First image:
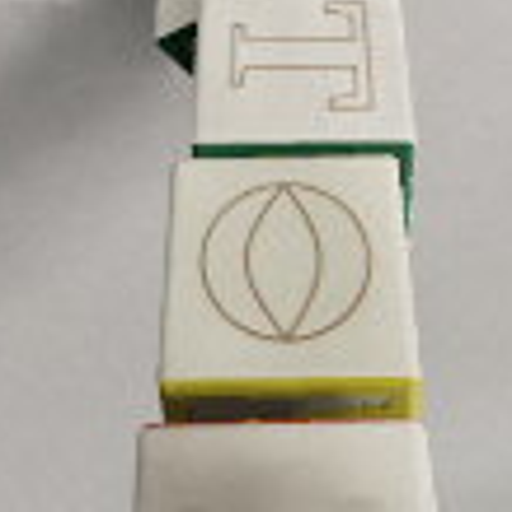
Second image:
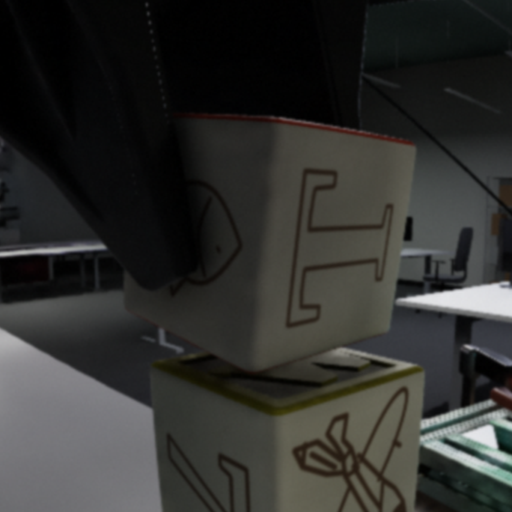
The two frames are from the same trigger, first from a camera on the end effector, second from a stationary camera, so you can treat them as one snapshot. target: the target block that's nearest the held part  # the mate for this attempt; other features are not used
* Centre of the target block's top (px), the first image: [291, 449]
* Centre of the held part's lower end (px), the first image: [293, 463]
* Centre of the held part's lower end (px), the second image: [255, 322]
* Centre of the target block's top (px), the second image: [285, 363]
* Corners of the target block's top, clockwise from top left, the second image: [145, 360], [291, 333], [429, 365], [275, 413]
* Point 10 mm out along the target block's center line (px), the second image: [286, 295]
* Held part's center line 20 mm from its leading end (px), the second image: [268, 192]
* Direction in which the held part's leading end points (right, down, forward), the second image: [-0.12, 0.94, 0.32]
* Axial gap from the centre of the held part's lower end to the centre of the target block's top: 5 mm
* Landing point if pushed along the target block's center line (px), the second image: [255, 353]
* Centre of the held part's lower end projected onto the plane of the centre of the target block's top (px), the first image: [292, 417]
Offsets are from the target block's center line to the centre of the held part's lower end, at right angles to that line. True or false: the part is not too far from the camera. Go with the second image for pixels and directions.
False
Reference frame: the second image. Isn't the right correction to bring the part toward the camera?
Yes
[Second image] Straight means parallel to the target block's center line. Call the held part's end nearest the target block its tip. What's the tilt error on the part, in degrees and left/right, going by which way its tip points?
5° left
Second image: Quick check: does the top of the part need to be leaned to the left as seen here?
Yes.
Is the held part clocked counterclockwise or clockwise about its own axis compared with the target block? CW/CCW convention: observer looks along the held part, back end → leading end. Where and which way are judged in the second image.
Counterclockwise
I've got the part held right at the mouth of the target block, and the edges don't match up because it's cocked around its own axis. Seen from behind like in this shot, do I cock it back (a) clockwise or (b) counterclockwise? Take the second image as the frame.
a
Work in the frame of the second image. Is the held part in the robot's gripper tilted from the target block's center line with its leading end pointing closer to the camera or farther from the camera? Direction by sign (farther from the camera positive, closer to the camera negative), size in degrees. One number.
+8
